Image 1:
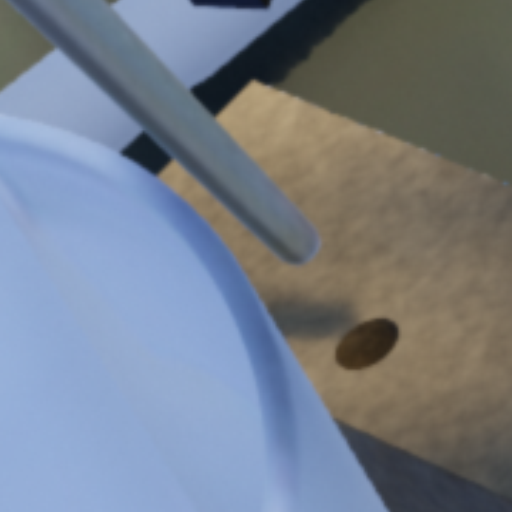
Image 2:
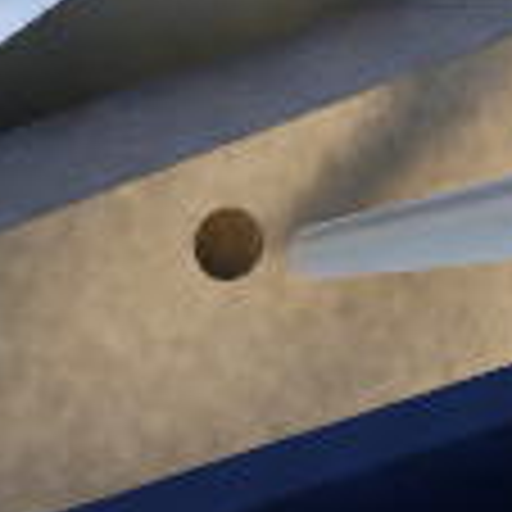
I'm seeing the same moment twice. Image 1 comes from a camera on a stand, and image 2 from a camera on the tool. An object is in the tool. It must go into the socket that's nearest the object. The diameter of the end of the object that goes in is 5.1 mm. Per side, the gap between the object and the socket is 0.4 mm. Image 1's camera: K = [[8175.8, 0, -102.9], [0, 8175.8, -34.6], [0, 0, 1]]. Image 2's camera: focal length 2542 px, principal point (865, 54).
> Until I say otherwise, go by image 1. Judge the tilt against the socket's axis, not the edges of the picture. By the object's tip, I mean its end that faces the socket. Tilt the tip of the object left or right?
Left

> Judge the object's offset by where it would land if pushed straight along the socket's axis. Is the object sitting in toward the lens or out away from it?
out

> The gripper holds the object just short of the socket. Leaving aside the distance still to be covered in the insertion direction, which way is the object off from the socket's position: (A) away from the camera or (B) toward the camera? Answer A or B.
A

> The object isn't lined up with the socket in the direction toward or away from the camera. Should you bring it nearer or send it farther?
Nearer

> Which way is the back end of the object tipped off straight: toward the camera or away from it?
The back end is tipped toward the camera.

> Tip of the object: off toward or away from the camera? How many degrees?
Away, 1.7°
